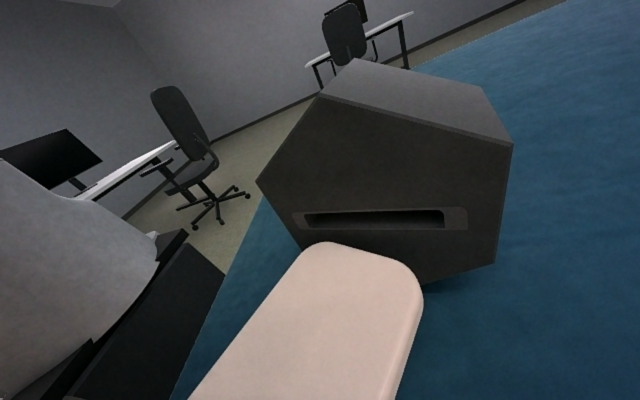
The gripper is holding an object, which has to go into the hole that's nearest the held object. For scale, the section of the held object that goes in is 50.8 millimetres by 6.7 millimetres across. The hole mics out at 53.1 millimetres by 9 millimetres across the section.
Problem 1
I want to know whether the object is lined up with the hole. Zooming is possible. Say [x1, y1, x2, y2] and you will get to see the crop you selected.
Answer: [230, 60, 570, 400]
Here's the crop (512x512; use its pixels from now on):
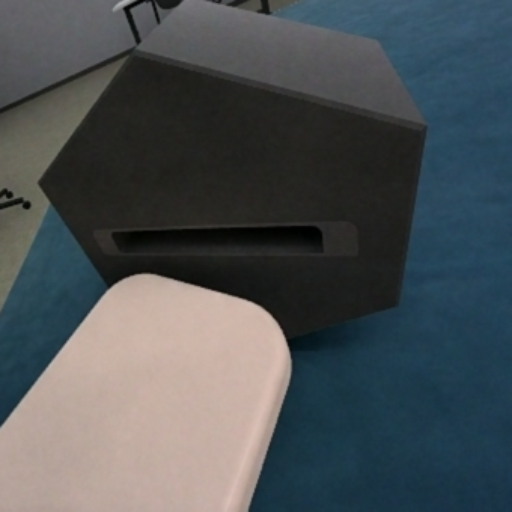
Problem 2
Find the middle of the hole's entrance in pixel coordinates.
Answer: (202, 241)
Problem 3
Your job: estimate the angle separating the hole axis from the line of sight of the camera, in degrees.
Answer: 48.7°
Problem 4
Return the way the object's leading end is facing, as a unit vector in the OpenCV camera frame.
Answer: [0.55, -0.64, 0.53]
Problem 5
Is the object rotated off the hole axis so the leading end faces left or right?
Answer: Right
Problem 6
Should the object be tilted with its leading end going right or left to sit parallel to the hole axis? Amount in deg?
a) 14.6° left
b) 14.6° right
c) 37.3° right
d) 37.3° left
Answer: a
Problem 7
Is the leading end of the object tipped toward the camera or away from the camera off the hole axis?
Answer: Toward
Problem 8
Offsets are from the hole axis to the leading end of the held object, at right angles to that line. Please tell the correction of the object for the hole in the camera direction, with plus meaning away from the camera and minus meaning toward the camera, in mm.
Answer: -11.2 mm
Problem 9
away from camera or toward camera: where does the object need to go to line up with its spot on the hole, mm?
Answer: toward camera, 11.2 mm
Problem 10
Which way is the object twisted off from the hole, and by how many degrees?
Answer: Counterclockwise, 2.3°
